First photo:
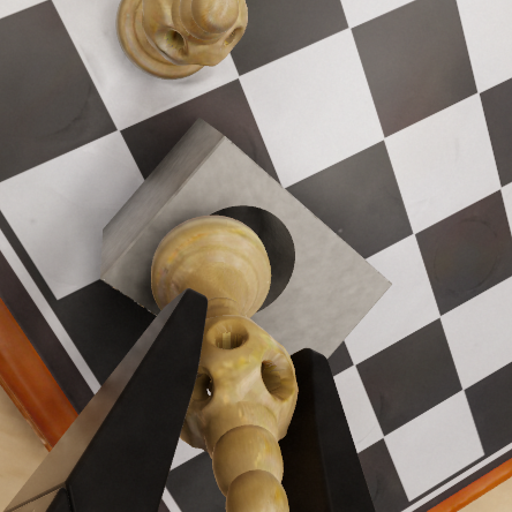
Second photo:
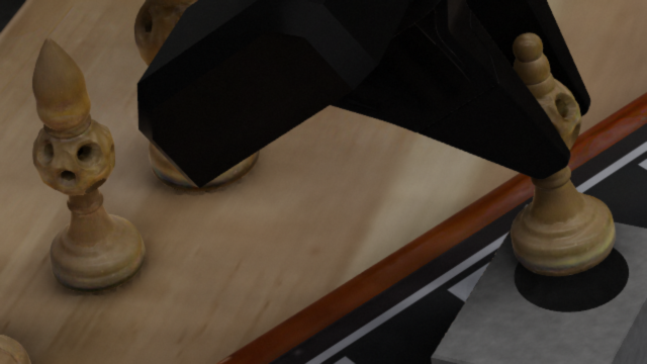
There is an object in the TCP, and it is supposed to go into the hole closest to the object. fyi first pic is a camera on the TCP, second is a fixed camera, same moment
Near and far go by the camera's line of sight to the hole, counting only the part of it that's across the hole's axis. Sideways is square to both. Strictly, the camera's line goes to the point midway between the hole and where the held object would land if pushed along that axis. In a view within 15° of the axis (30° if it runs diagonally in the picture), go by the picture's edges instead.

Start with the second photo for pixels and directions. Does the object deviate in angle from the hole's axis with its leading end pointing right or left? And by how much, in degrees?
Right, 6 degrees
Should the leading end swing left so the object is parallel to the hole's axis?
Yes
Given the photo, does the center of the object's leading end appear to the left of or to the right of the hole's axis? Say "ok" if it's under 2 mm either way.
ok
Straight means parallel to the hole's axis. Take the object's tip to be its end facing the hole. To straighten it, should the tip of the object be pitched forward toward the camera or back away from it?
The tip should be pitched back away from the camera.
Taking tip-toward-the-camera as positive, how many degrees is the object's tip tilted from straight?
5 degrees
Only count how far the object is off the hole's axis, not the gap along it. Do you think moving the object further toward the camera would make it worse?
No
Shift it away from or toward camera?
Toward
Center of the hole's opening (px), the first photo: (238, 263)
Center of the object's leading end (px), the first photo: (209, 264)
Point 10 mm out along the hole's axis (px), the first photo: (248, 280)
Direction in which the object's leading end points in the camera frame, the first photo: [-0.15, -0.31, 0.94]
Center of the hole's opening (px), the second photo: (571, 274)
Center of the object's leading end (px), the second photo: (565, 247)
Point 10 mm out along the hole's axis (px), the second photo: (569, 245)
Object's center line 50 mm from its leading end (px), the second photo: (534, 92)
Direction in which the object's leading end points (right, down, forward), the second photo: [0.22, 0.82, 0.52]
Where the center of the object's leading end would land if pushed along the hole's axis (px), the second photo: (566, 255)
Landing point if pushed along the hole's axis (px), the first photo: (208, 260)
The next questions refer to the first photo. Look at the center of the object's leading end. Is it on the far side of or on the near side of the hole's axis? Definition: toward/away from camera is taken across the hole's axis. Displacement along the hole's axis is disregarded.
Near side
